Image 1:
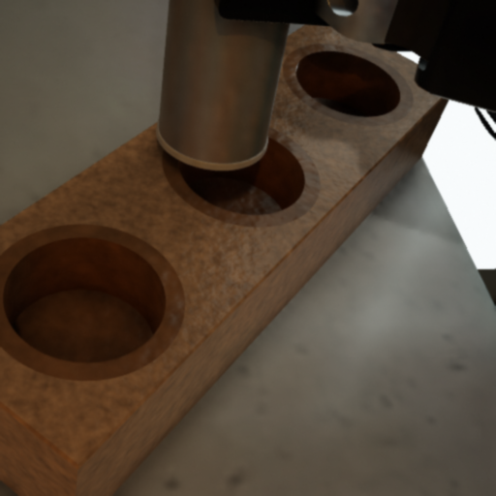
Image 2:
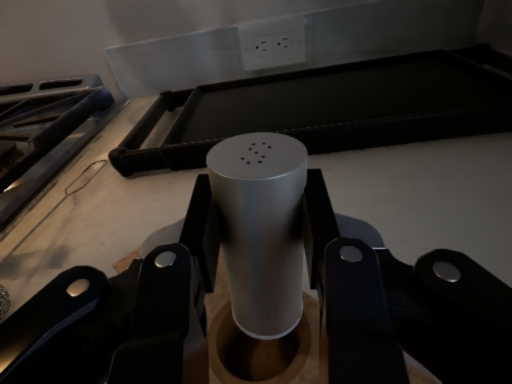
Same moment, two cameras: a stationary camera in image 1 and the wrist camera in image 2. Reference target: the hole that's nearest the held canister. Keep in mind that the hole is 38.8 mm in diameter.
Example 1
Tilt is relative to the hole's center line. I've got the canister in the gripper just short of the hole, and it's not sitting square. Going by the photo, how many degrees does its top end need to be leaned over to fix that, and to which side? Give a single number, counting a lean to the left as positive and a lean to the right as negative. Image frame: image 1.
-3°

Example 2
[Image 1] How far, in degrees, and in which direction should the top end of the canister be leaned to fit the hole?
3° to the right

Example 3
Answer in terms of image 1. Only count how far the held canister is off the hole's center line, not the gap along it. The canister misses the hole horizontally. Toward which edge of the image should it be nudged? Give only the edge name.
right

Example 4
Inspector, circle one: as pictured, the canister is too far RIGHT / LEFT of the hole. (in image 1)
Left

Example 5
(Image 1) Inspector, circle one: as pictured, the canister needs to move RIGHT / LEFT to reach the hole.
Right

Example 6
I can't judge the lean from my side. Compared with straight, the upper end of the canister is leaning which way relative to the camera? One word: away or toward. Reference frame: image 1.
away

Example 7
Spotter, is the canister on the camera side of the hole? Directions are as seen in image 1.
No
